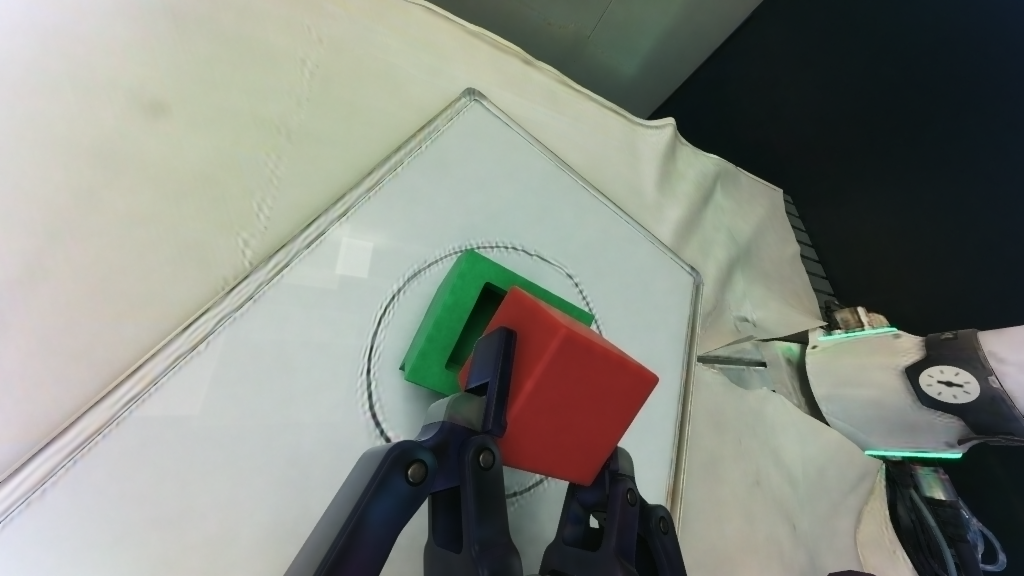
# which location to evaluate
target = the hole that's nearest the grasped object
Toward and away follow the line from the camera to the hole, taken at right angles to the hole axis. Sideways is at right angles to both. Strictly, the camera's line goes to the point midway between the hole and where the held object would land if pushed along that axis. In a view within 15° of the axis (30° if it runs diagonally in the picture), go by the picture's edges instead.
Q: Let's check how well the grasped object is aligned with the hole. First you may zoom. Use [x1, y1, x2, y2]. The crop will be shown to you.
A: [420, 240, 650, 470]
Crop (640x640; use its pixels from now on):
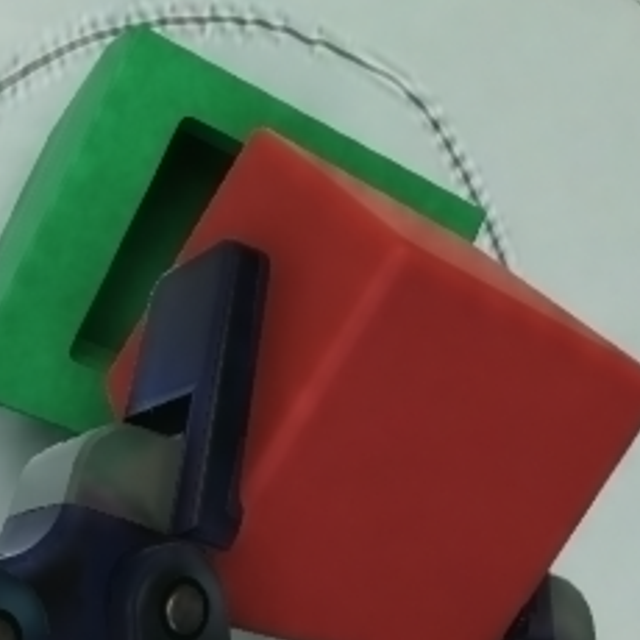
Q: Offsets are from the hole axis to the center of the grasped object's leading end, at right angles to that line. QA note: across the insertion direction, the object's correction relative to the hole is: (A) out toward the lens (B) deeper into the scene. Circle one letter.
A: A
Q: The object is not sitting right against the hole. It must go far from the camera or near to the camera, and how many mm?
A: Near to the camera, by 1.6 mm.
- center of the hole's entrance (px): (239, 285)
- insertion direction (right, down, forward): [-0.32, 0.00, 0.95]
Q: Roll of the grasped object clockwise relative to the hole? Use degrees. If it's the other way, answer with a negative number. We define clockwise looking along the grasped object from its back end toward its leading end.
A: 1
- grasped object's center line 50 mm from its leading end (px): (442, 493)
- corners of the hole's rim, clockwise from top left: (184, 112), (393, 220), (292, 449), (65, 358)
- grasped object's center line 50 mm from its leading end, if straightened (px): (445, 387)
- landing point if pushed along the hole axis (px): (249, 282)
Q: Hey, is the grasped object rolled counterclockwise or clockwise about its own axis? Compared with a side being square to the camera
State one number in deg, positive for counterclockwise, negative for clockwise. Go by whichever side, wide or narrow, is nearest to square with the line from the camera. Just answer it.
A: 23
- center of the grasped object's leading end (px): (294, 306)
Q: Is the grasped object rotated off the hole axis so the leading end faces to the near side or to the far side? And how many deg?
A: near side, 9°
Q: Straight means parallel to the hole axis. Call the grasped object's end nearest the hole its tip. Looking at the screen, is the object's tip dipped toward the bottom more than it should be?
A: No
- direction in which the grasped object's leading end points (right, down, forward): [-0.32, -0.27, 0.91]
